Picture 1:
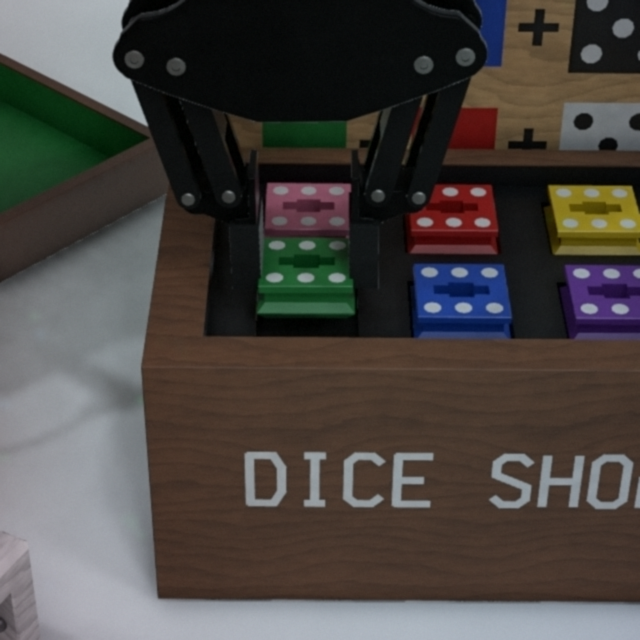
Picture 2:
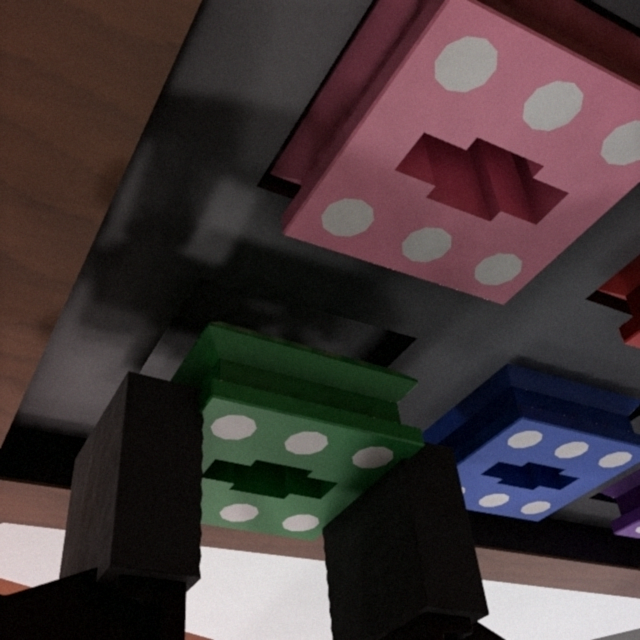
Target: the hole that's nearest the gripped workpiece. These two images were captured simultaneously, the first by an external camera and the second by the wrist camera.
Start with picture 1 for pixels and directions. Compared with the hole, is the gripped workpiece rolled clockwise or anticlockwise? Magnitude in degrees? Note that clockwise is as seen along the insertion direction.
Clockwise, 1°

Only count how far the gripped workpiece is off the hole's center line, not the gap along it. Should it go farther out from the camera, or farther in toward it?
Farther in toward the camera, 0.9 mm.

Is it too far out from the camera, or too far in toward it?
Too far out from the camera, 0.9 mm.

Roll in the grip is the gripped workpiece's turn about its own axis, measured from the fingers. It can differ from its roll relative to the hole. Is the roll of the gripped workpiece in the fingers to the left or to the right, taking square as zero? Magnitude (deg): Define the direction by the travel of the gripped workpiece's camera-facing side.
0°

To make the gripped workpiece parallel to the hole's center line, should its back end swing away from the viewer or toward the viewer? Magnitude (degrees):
Toward, 3°

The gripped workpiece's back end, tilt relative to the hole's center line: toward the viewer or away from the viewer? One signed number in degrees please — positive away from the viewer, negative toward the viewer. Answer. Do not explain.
+3

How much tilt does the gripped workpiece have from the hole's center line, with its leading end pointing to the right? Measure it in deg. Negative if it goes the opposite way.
+1
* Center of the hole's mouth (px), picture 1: [307, 309]
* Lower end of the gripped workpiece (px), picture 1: [306, 295]
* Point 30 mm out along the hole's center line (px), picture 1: [307, 217]
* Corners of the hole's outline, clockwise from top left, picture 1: [257, 279], [357, 280], [359, 341], [254, 340]
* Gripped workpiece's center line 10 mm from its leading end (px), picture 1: [306, 264]
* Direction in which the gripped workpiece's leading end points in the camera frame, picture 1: [0.01, 0.83, 0.56]
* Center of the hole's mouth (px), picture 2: [262, 374]
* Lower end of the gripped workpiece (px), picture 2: [266, 398]
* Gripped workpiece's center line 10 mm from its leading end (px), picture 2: [270, 472]
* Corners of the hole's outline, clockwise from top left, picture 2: [198, 276], [418, 337], [308, 445], [116, 408]
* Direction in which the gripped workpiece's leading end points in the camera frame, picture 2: [-0.09, -0.76, 0.64]
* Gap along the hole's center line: 4.1 mm
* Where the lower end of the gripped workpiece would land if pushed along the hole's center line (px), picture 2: [264, 370]
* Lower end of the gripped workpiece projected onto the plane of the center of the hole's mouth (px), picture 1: [306, 307]

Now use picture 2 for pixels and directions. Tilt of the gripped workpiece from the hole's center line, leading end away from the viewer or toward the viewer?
Away
